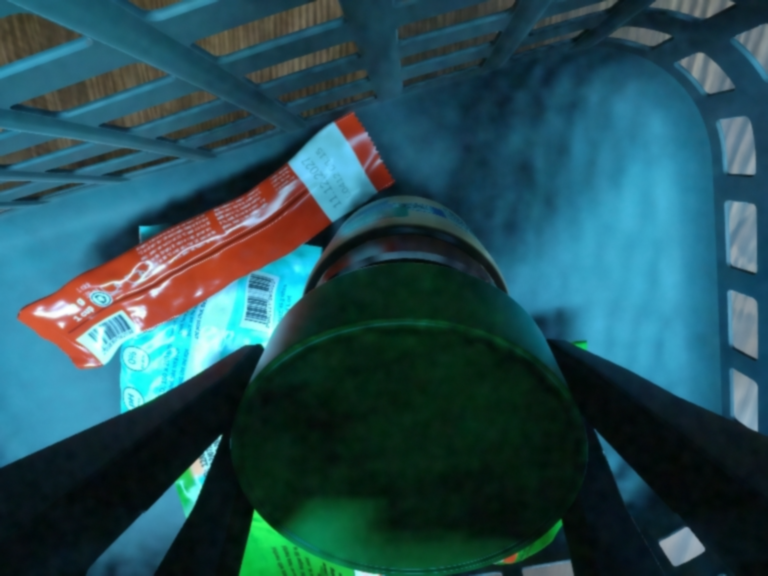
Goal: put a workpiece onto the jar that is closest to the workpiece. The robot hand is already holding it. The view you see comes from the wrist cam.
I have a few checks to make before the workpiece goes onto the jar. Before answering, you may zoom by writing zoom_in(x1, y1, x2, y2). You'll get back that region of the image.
zoom_in(220, 120, 630, 530)
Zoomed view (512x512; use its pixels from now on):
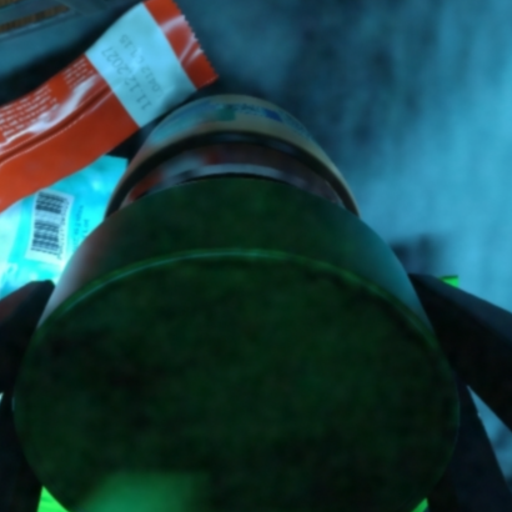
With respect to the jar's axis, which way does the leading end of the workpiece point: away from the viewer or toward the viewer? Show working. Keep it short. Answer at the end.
If it were straight, the workpiece would be seen about 33° from end-on
It's seen about 40° from end-on
Its tail end leans 40 - 33 = 7° away from the viewer, so its leading end points toward the viewer
Final answer: Toward
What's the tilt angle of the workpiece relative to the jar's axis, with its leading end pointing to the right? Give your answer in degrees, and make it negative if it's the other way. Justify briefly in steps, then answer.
Leading end at (231, 344)
20 mm back along its center line: (231, 434)
If it were straight, that would be at (232, 421)
The difference has a component of 1.8 px to the left
At about 6.78 px/mm, that's 1.8 / 6.78 = 0.3 mm
Its tail end leans asin(0.3 / 20) = 1° that way, so its leading end points to the right
Final answer: 1
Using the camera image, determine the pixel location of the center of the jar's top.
(232, 302)
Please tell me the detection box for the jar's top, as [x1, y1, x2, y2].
[91, 163, 378, 419]
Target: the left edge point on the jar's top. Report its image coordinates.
(90, 303)
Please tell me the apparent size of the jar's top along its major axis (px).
287 px
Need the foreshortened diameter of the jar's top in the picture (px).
254 px
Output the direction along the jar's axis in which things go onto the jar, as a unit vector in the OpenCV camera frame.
[0.04, -0.32, 0.95]
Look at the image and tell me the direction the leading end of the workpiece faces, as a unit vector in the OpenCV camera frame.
[0.05, -0.44, 0.90]
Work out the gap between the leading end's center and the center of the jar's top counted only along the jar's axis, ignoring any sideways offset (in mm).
14.6 mm
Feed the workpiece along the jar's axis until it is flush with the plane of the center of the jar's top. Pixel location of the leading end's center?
(231, 305)
